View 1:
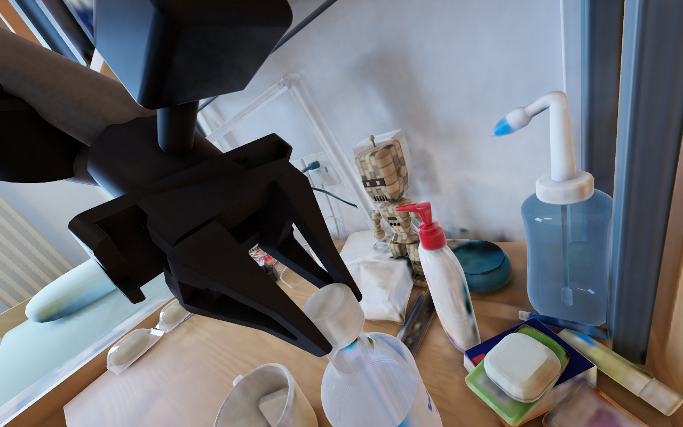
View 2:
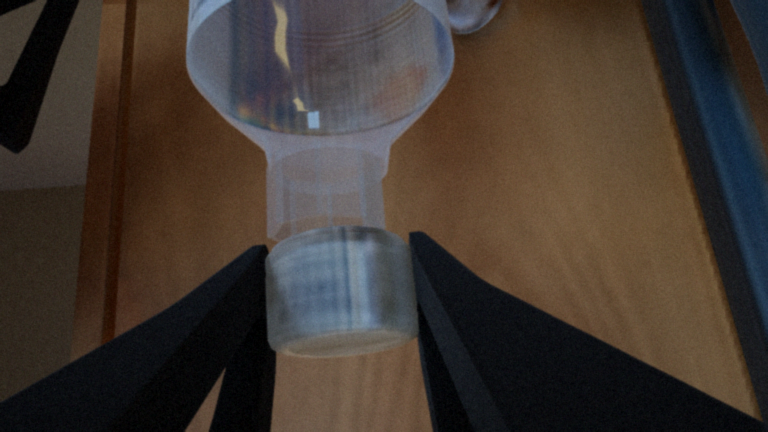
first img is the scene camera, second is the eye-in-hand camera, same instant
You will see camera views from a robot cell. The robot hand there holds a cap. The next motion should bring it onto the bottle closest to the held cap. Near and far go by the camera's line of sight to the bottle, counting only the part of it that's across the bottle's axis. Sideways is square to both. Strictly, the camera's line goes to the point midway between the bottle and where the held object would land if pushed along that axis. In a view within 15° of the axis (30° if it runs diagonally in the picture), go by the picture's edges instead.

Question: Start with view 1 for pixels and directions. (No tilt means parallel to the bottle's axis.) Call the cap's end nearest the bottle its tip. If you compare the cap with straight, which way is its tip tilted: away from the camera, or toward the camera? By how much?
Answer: Toward the camera, 4 degrees
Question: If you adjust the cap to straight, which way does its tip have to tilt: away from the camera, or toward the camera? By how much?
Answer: Away from the camera, 4 degrees
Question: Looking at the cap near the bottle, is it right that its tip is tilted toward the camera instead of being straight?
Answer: Yes
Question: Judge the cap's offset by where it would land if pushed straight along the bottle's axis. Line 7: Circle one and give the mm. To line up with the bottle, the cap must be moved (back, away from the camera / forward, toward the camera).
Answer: Forward, toward the camera, 1 mm
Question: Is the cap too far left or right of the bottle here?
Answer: right
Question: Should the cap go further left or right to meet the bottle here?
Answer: left
